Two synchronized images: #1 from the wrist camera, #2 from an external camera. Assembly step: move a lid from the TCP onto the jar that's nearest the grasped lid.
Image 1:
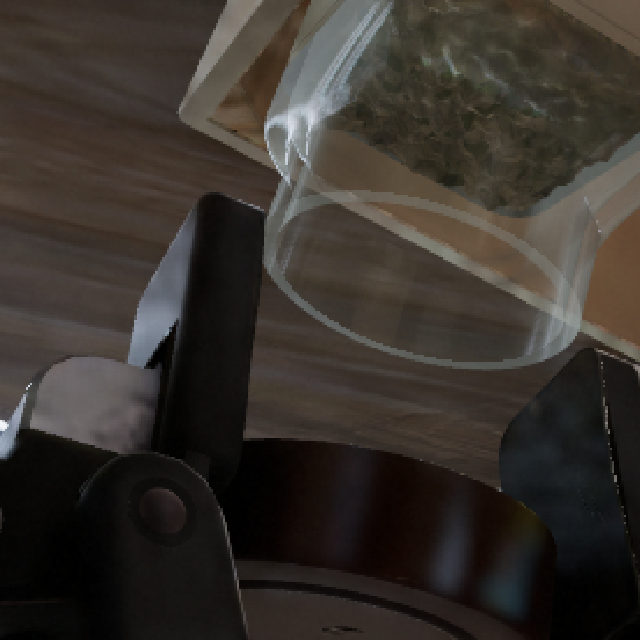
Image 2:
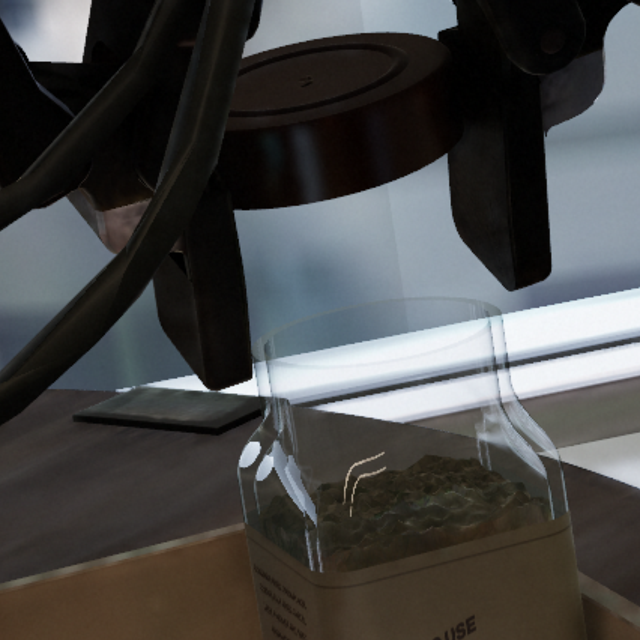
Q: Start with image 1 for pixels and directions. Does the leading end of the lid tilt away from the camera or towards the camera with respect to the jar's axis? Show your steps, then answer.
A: Leading end at (355, 522)
10 mm back along its center line: (339, 610)
If it were straight, that would be at (329, 609)
The difference has a component of 0.7 px towards the camera
At about 2.31 px/mm, that's 0.7 / 2.31 = 0.3 mm
Its tail end leans asin(0.3 / 10) = 2° that way, so its leading end points away from the camera
Answer: away
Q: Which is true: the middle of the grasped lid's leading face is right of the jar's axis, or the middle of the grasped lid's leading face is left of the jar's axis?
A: right
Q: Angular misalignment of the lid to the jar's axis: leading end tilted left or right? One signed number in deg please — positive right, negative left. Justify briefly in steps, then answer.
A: Leading end at (355, 522)
10 mm back along its center line: (339, 610)
If it were straight, that would be at (329, 609)
The difference has a component of 10.2 px right
At about 9.4 px/mm, that's 10.2 / 9.4 = 1.1 mm
Its tail end leans asin(1.1 / 10) = 6° that way, so its leading end points left
Answer: -6
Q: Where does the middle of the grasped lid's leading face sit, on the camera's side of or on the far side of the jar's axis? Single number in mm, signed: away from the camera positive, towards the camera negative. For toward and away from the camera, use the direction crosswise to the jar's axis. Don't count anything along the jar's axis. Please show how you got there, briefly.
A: Image 1: leading end at (355, 522), jar at (416, 288)
Image 2: leading end at (320, 157), jar at (376, 332)
Let g be the gap along the axis, d the offset away from image 1's camera, and s the offset to the right in image 1
s ≈ 0.9 mm
In image 1 it looks 26.7 mm out along the axis: 0.88 g + 0.47 d = 26.7
In image 2 it looks -4.4 mm across the axis (right is positive): -0.66 d - 0.76 s = -4.4
Solving: g = 27.3 mm, d = 5.6 mm
Answer: 5.6
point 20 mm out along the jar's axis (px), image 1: (370, 442)
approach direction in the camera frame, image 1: [0.28, -0.84, 0.47]
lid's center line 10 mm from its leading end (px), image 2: (307, 94)
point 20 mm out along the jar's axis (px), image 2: (357, 204)
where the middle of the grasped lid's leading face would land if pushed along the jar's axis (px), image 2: (346, 330)
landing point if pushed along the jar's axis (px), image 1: (417, 312)
